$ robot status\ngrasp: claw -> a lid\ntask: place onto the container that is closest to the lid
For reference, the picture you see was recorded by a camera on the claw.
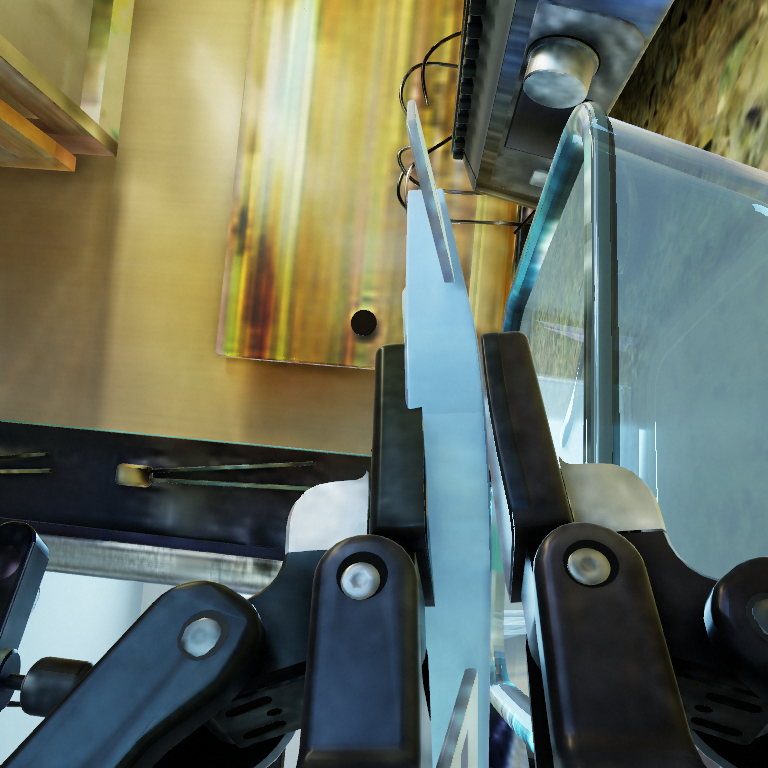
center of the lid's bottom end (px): [458, 508]
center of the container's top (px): [520, 446]
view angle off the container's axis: 81 deg
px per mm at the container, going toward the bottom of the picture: 3.1
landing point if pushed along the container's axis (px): [522, 515]

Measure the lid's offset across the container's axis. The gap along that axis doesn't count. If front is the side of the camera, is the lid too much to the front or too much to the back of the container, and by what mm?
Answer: Too much to the front, 12 mm.

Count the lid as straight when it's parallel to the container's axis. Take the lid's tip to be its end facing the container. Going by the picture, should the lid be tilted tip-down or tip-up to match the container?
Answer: tip-down

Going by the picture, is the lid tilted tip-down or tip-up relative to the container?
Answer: tip-up
